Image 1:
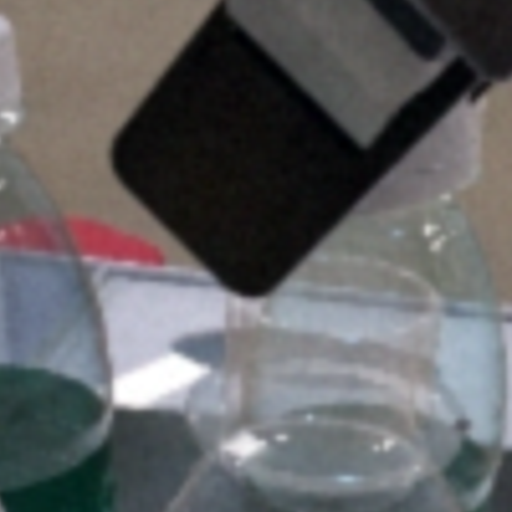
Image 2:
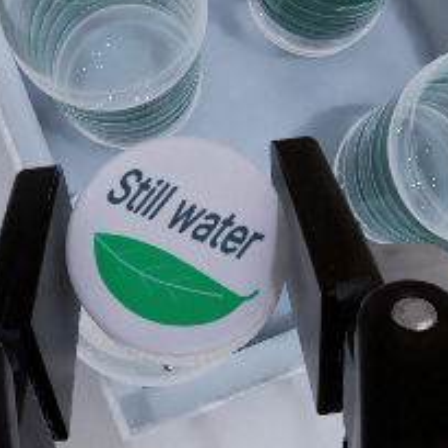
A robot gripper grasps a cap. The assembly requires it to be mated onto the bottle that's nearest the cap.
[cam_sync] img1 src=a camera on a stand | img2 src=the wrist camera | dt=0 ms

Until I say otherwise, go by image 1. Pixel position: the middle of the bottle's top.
x=336, y=292
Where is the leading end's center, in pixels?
x=339, y=181
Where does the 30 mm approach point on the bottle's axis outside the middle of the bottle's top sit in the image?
x=356, y=23
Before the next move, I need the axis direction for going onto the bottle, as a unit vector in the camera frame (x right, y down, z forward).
[-0.10, 0.85, 0.52]
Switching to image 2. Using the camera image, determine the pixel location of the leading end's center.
x=181, y=262
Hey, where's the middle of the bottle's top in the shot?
x=134, y=288
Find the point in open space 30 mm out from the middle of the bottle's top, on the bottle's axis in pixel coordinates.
x=116, y=301
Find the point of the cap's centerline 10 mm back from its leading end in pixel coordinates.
x=178, y=249
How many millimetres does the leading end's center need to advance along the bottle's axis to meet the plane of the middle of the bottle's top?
10 mm
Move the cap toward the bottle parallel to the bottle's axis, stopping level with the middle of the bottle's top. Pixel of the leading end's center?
x=182, y=261
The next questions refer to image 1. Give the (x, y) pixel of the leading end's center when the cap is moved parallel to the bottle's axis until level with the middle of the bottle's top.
x=334, y=261
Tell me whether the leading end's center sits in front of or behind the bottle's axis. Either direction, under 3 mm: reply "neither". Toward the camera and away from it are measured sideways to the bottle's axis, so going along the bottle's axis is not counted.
behind
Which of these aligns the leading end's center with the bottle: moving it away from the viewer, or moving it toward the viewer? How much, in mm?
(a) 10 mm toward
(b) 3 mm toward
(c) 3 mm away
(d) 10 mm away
a
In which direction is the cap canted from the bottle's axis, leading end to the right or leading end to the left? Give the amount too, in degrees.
12.1 deg right
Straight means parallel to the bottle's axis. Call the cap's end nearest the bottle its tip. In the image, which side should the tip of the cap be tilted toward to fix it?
Left
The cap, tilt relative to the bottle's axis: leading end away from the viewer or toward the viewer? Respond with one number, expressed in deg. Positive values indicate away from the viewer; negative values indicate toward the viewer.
-3.5
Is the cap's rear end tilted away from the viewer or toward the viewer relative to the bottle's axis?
away
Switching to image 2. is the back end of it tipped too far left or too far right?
left
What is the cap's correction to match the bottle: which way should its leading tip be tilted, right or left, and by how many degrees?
Left, 2.3 degrees
